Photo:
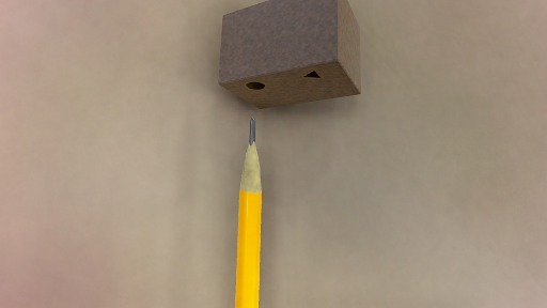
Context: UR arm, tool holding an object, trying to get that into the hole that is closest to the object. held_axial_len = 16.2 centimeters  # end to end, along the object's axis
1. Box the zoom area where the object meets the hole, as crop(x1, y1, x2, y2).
crop(170, 10, 340, 180)
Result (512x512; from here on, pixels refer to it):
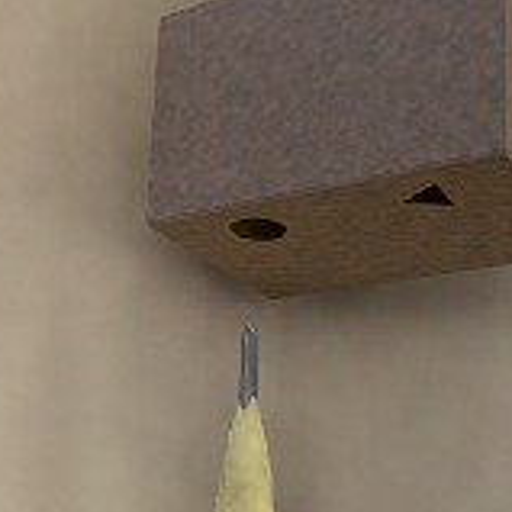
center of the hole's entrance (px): (258, 229)
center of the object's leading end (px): (250, 325)
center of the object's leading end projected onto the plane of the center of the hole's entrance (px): (256, 204)

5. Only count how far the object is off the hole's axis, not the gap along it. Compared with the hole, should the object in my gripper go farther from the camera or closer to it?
It should go farther from the camera.

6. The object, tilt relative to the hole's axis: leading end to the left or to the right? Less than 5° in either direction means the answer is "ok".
ok
